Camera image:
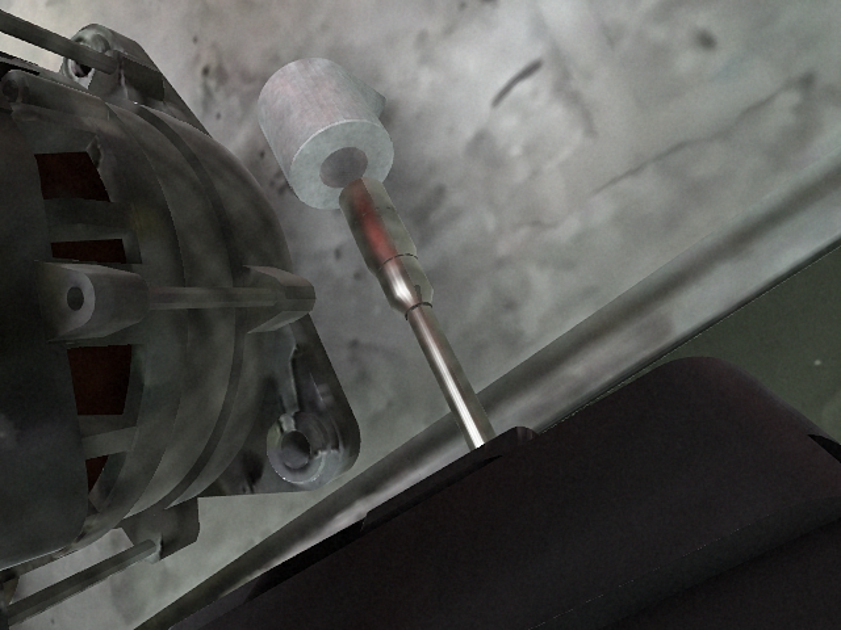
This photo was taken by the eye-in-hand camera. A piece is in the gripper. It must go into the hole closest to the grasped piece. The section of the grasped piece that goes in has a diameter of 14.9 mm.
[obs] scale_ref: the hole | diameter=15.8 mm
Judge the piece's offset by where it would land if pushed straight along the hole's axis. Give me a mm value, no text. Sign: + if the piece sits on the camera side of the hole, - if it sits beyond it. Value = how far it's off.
-2.5
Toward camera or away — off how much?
2.5 mm away from the camera.
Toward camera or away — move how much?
2.5 mm toward the camera.
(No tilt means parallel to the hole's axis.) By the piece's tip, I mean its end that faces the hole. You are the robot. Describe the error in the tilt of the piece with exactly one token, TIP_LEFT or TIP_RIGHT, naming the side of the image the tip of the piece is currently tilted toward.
TIP_RIGHT
